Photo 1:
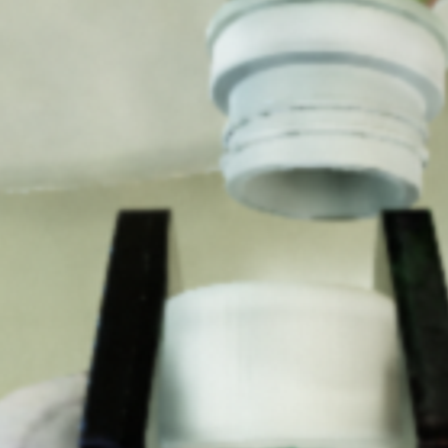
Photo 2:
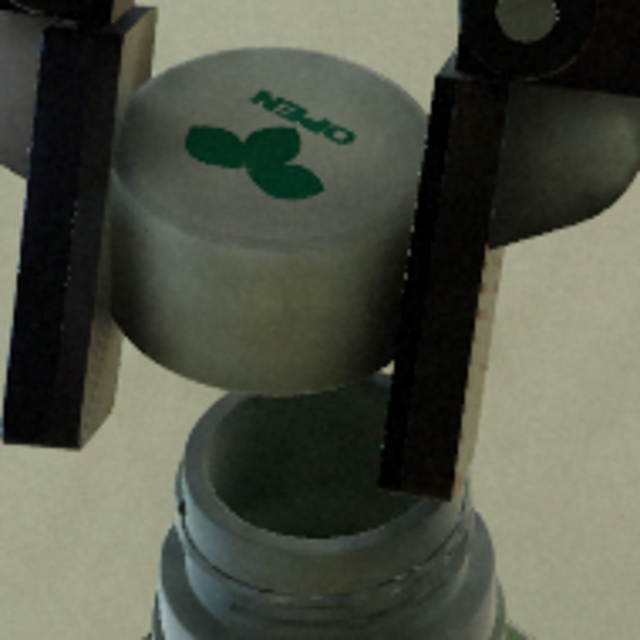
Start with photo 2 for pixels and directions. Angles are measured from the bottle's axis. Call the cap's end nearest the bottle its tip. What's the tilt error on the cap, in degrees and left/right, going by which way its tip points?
4° left

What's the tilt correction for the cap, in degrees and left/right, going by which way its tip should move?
4° right

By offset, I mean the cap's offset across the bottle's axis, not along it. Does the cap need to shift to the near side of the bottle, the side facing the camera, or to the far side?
near

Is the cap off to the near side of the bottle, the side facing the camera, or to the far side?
far

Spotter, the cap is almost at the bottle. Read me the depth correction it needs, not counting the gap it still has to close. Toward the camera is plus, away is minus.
+4.7 mm

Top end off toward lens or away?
away

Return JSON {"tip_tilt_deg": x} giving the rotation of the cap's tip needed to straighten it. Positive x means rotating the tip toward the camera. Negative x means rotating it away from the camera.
{"tip_tilt_deg": -2}

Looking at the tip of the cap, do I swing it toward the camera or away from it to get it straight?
Away

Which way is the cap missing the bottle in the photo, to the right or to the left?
It's missing it to the left.

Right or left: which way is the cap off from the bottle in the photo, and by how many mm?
Left, 4.0 mm
